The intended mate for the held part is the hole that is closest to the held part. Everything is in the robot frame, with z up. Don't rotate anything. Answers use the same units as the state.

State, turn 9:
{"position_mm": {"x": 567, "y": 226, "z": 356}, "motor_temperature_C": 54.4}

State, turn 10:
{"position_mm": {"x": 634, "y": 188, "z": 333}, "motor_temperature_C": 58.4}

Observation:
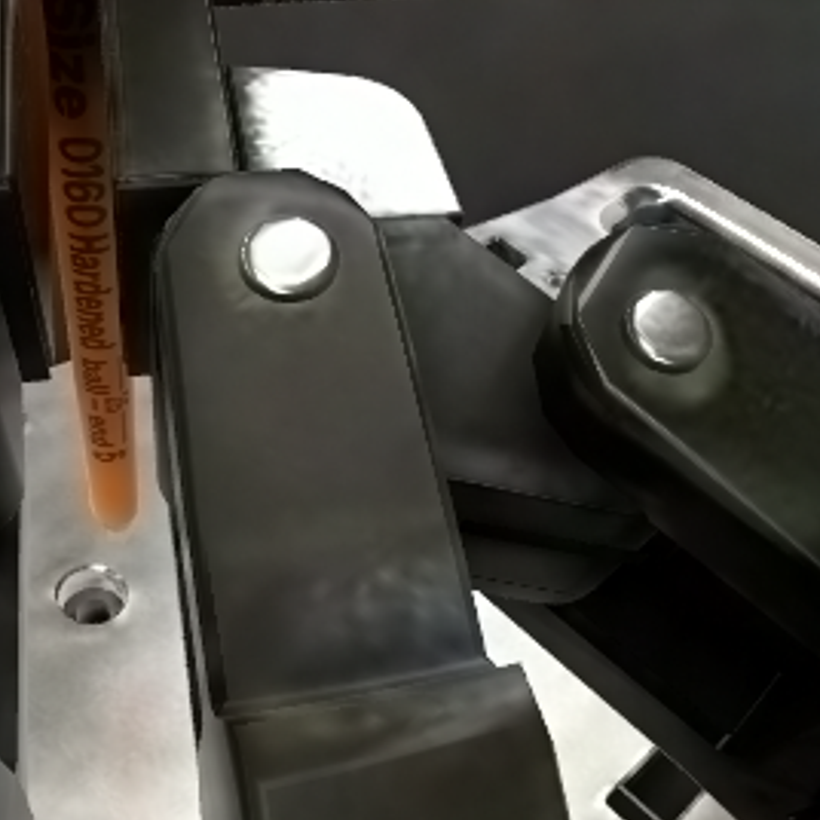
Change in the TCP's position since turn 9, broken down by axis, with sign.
{"x": 67, "y": -38, "z": -23}

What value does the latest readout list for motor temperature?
58.4 C

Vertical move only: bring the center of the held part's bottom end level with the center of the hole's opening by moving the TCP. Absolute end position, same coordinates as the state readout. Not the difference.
{"x": 634, "y": 188, "z": 317}
